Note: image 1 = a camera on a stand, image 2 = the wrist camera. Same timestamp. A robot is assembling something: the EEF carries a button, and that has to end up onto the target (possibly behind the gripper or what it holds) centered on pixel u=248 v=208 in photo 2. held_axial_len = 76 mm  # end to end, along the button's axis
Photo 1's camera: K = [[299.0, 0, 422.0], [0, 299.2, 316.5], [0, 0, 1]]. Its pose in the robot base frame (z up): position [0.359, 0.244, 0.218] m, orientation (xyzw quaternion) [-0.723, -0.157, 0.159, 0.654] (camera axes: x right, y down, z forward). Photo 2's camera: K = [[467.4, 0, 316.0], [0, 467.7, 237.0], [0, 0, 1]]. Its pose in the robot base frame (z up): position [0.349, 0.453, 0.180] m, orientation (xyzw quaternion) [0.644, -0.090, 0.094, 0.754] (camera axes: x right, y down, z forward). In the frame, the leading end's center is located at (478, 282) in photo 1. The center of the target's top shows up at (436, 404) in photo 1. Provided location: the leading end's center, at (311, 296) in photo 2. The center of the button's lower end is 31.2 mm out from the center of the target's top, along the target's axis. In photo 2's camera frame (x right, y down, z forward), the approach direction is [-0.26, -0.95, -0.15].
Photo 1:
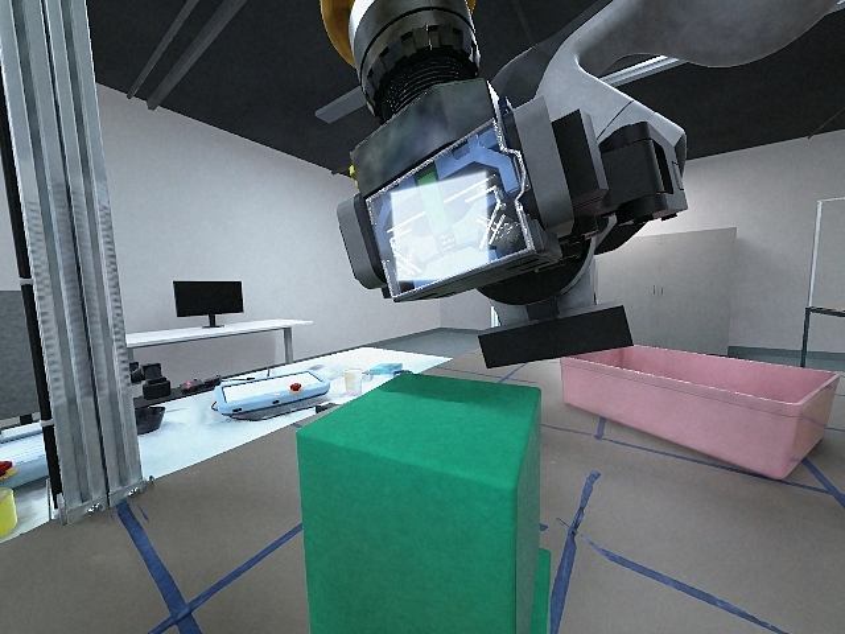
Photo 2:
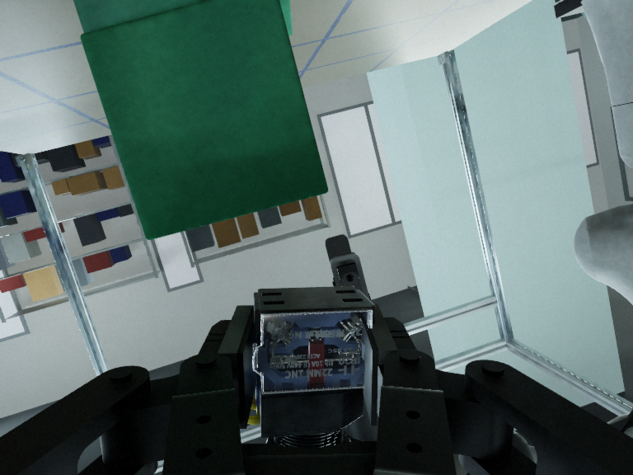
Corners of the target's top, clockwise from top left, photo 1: (292, 429), (403, 371), (542, 386), (516, 487)
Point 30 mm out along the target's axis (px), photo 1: (433, 288)
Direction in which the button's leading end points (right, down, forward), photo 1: [0.25, 0.97, -0.04]
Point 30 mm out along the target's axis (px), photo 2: (275, 301)
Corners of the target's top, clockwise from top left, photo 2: (144, 241), (192, 219), (322, 184), (330, 192)
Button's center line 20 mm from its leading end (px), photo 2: (311, 359)
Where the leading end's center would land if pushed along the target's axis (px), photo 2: (284, 198)
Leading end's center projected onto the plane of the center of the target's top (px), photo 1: (478, 410)
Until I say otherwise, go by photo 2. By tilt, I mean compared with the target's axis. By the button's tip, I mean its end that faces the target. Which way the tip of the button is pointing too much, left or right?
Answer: It points too much to the right.
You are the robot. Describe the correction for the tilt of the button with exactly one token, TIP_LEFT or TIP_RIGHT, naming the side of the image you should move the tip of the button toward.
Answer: TIP_LEFT
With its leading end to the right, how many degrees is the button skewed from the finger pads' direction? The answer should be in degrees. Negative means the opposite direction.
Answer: 1
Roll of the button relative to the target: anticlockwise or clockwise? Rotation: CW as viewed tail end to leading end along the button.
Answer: Clockwise
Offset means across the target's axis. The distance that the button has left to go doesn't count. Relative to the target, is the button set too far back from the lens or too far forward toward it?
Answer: Too far forward toward the lens, 1.9 mm.
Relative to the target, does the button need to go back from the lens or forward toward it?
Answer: Back from the lens, 1.9 mm.
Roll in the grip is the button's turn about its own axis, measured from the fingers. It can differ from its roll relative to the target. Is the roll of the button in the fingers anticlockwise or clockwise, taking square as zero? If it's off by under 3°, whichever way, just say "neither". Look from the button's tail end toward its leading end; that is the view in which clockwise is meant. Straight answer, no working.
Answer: Clockwise
